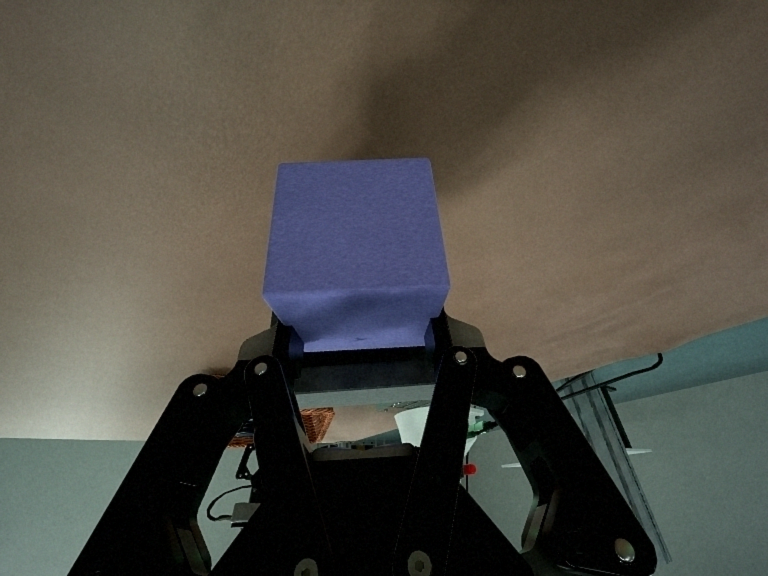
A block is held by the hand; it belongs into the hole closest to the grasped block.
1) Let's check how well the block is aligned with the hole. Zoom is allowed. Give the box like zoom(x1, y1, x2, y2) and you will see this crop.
zoom(160, 130, 490, 460)
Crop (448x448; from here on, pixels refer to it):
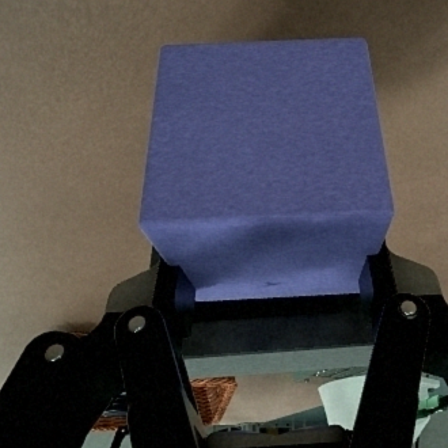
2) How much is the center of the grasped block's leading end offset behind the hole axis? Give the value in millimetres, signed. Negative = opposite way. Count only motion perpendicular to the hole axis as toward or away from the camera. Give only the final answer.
2.4
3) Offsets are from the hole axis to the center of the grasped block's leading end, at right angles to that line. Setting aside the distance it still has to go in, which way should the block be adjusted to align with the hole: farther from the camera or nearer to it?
Nearer
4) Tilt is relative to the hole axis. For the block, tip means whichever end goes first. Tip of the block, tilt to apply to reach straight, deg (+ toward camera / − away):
6°
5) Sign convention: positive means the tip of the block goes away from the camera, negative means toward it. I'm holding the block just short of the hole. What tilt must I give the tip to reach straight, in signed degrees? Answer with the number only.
-6
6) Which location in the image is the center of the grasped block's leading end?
[277, 223]
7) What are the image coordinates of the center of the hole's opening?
[258, 244]
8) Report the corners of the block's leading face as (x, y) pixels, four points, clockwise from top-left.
[202, 162], [347, 155], [364, 293], [194, 302]
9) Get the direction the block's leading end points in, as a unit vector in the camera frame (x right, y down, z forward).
[0.00, 0.45, 0.89]
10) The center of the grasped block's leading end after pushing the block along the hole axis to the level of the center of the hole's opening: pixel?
[279, 235]
